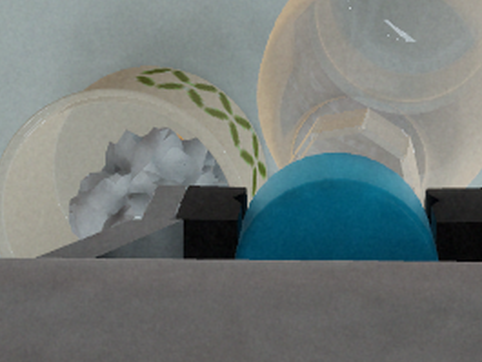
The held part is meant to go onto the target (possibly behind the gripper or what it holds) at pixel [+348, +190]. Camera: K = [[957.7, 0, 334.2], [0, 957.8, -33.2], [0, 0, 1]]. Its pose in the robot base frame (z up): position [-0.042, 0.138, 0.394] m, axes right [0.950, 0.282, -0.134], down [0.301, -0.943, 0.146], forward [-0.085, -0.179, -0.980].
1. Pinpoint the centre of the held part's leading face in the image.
(335, 241)
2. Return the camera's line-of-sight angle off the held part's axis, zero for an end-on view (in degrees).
22.8°
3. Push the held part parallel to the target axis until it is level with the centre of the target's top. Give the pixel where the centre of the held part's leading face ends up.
(351, 190)
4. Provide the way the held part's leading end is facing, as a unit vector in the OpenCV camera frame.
[-0.01, -0.12, 0.99]
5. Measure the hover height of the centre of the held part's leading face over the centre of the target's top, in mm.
22.2 mm
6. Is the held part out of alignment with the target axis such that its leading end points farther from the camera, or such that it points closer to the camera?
Farther
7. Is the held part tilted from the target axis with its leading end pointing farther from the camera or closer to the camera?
Farther
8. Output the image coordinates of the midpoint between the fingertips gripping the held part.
(335, 226)
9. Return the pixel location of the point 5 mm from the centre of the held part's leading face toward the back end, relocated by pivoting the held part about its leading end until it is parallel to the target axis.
(331, 255)
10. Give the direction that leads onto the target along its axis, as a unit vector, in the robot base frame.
[0.00, 0.00, -1.00]
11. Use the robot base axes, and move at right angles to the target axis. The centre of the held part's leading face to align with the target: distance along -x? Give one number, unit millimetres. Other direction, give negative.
0.4
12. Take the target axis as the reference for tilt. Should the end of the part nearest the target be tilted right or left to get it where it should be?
right
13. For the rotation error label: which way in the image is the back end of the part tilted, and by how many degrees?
Right, 7.5°
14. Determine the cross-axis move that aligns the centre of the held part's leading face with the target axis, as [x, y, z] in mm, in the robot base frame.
[-0.4, -0.1, 0.0]
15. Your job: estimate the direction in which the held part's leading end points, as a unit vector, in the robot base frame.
[-0.13, -0.07, -0.99]
